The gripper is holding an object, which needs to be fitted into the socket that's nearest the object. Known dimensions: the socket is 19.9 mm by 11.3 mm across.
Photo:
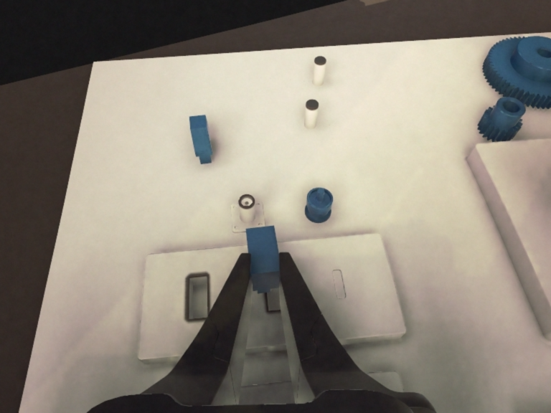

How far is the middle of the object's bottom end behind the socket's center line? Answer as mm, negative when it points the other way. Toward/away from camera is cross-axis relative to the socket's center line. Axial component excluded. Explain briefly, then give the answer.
Lower end at (263, 275), socket at (278, 288)
Gap along the axis ≈ 4.3 mm
Pushed straight in, it lands at (264, 279)
Its miss has a component of 10.0 px away from the viewer
Scale that way ≈ 2.04 px/mm
Offset = 10.0 / 2.04 = 4.9 mm
Answer: 4.9
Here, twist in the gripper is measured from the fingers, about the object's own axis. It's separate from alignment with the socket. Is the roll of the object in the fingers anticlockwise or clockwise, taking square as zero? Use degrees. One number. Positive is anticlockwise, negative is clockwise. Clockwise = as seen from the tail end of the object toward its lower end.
7
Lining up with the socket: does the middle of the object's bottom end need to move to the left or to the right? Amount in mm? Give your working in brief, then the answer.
Lower end at (263, 275), socket at (278, 288)
Gap along the axis ≈ 4.3 mm
Pushed straight in, it lands at (264, 279)
Its miss has a component of 14.2 px to the left
Scale that way ≈ 2.15 px/mm
Offset = 14.2 / 2.15 = 6.6 mm
Answer: 6.6 mm right
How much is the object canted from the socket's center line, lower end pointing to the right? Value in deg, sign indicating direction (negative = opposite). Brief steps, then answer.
Lower end at (263, 275)
20 mm back along its center line: (263, 255)
If it were straight, that would be at (262, 256)
The difference has a component of 0.5 px to the right
At about 2.4 px/mm, that's 0.5 / 2.4 = 0.2 mm
Its tail end leans asin(0.2 / 20) = 1° that way, so its lower end points to the left
Answer: -1
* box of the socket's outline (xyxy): [264, 268, 292, 310]
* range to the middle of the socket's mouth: 19.1 cm
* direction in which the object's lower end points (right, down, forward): [-0.01, 0.55, 0.83]
